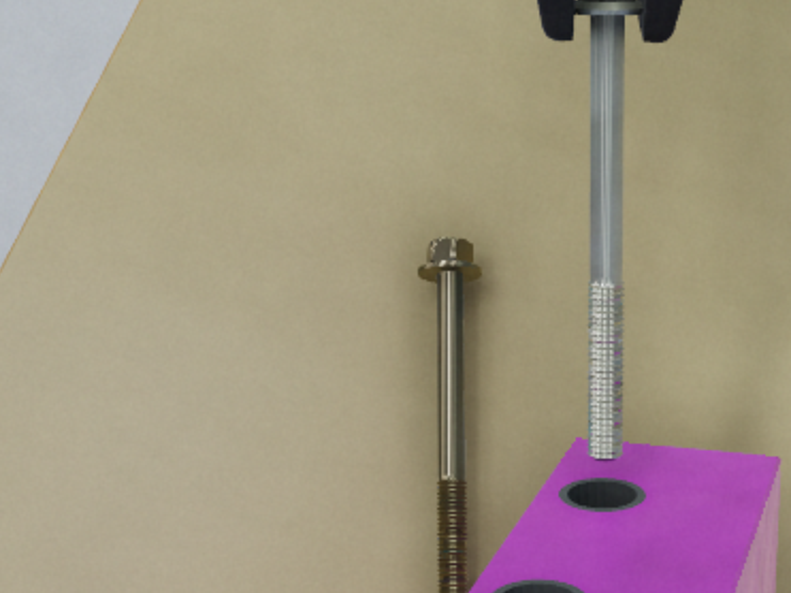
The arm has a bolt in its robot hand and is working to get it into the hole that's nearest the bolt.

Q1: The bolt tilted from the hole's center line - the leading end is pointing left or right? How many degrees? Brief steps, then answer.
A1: Leading end at [605, 457]
50 mm back along its center line: [607, 81]
If it were straight, that would be at [609, 82]
The difference has a component of 2.4 px left
At about 8.02 px/mm, that's 2.4 / 8.02 = 0.3 mm
Its rear end leans asin(0.3 / 50) = 0° that way
=> 0°
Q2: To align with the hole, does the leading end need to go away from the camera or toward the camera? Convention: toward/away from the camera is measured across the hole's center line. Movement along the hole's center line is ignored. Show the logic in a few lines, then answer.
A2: Leading end at [605, 457], hole at [602, 494]
Gap along the axis ≈ 3.9 mm
Pushed straight in, it lands at [604, 484]
Its miss has a component of 10.3 px away from the camera
Scale that way ≈ 2.89 px/mm
Offset = 10.3 / 2.89 = 3.6 mm
=> toward
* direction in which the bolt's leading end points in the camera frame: [0.00, 0.96, 0.30]
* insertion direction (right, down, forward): [-0.01, 0.95, 0.32]
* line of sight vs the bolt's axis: 70°
